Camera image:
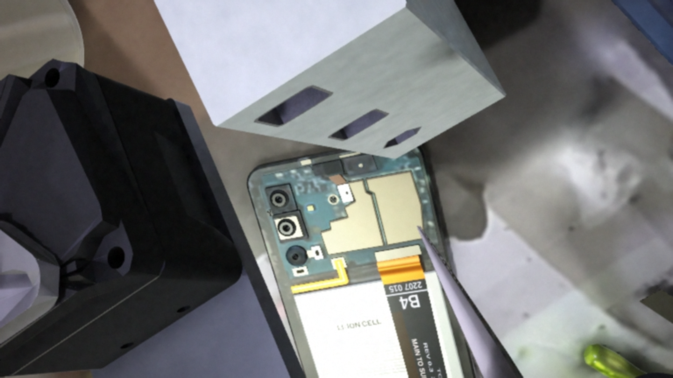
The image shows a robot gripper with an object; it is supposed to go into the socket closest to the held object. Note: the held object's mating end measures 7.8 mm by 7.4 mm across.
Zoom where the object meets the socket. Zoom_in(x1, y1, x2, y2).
zoom_in(240, 0, 590, 350)
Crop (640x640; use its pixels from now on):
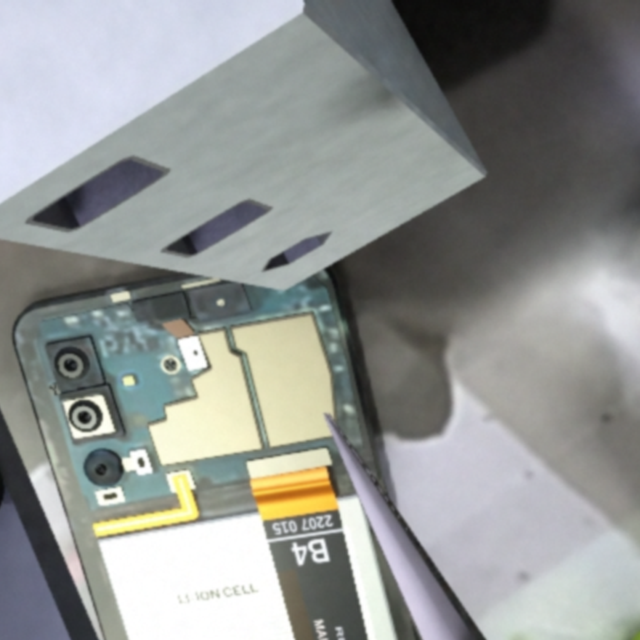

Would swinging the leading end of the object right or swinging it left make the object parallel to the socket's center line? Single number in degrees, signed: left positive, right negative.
-1.5

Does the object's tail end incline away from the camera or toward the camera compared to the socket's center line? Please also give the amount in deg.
toward, 2.3°
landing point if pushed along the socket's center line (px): (226, 221)

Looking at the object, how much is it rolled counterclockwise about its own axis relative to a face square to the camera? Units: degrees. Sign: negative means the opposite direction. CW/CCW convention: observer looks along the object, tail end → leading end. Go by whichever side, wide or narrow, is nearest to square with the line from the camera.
7.4
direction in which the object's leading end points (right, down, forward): [-0.46, -0.86, 0.21]
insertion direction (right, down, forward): [-0.44, -0.88, 0.17]

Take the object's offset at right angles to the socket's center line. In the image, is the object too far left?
No

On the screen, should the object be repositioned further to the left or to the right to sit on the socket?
It should be repositioned further to the left.
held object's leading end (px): (326, 413)

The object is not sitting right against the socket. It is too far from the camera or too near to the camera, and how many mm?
Too near to the camera, by 2.0 mm.

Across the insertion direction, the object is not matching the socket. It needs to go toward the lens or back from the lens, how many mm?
Back from the lens, 2.0 mm.
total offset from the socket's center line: 2.6 mm
